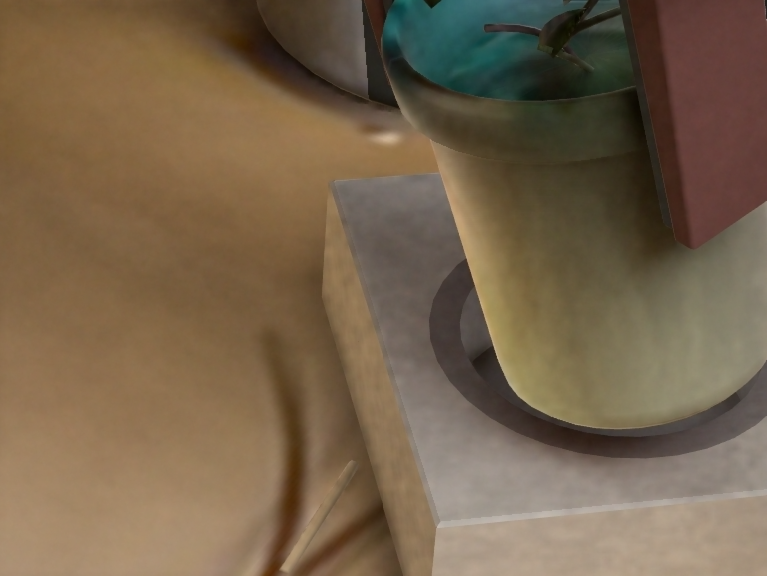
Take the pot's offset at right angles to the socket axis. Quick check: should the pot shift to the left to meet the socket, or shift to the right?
It should shift to the left.
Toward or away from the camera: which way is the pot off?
Toward the camera
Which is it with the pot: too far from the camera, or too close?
Too close to the camera, 18.8 mm.
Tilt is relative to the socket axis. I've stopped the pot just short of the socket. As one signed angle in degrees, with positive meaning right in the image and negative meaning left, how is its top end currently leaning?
-15°
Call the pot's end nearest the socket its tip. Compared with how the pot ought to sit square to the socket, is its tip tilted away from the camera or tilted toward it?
Toward it
